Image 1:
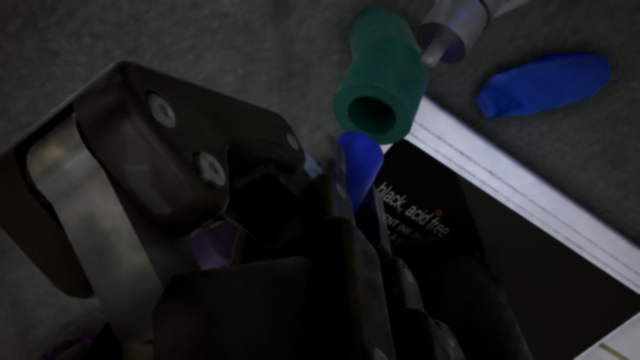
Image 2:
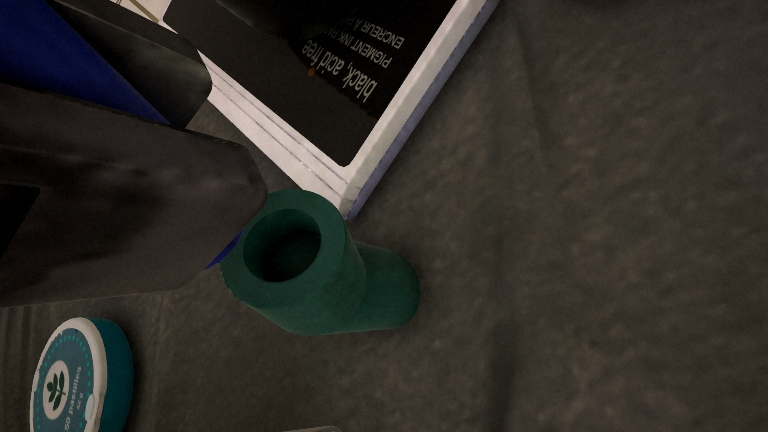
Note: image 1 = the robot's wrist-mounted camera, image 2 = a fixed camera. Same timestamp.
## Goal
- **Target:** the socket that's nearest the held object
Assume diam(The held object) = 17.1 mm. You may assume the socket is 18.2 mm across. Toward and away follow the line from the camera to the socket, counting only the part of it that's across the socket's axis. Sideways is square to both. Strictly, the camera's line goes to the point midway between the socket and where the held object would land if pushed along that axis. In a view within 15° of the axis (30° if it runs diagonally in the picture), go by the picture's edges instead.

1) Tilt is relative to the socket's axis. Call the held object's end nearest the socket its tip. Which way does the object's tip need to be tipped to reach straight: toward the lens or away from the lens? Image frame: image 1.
Toward the lens, by 4°.
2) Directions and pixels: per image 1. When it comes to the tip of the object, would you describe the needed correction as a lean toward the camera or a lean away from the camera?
Toward
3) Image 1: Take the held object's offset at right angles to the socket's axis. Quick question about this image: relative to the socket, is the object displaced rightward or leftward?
It's displaced rightward.
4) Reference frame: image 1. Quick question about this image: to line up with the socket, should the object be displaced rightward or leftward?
It should be displaced leftward.
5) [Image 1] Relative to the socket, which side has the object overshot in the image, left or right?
Right
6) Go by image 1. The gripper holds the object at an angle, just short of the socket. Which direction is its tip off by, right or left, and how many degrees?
Right, 5 degrees
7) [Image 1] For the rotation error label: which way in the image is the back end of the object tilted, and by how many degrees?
Left, 5°
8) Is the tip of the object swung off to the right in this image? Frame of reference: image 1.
Yes.
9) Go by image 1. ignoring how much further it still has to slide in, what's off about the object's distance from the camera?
it's too close
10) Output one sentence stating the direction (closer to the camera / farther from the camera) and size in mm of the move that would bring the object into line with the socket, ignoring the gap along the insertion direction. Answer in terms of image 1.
Move it 9 mm farther from the camera.
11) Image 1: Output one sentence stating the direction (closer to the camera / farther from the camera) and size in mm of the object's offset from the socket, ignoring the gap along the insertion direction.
The object is 9 mm closer to the camera.
